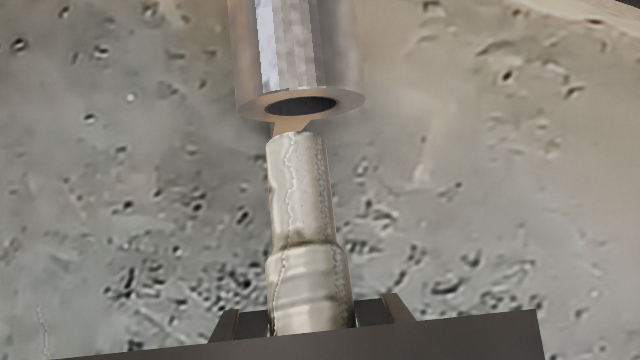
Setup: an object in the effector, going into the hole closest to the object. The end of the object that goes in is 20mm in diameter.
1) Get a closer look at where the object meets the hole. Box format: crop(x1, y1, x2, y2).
crop(120, 0, 470, 350)
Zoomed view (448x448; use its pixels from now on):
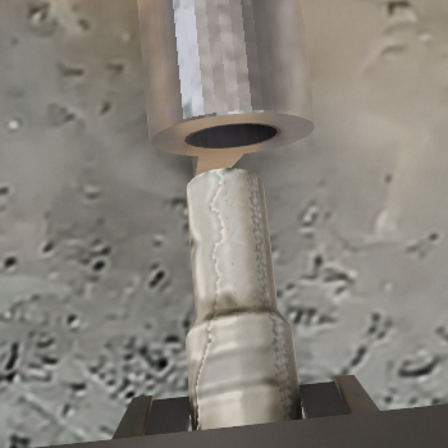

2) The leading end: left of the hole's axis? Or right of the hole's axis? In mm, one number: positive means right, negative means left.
-3.1

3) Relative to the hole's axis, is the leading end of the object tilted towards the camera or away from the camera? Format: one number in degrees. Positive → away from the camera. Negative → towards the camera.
15.5

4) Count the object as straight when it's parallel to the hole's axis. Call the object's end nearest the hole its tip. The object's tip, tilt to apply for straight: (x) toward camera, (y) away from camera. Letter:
x
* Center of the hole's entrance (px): x=233, y=136
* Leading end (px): x=224, y=185
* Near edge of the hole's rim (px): x=232, y=124
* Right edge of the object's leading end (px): x=263, y=181
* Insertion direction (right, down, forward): [-0.10, -0.99, 0.13]
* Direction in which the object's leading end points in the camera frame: [-0.10, -0.91, 0.39]
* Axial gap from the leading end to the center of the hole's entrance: 11.3 mm
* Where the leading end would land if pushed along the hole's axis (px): x=220, y=137
